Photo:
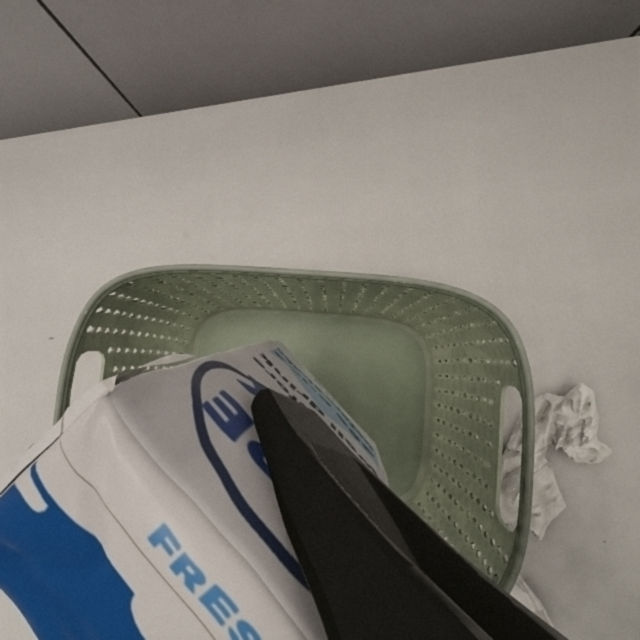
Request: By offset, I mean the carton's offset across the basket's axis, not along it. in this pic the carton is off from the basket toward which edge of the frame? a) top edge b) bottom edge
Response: a

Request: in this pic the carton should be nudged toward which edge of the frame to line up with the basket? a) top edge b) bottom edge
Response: b

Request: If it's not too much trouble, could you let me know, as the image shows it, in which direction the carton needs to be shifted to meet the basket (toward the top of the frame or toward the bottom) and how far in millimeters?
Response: Toward the bottom of the frame, 10.6 mm

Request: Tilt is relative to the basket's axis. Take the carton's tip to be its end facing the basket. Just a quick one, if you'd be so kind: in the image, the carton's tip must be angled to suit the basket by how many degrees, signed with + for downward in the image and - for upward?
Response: +3.8°

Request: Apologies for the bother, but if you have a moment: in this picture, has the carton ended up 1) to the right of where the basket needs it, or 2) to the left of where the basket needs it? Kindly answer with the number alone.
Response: 1
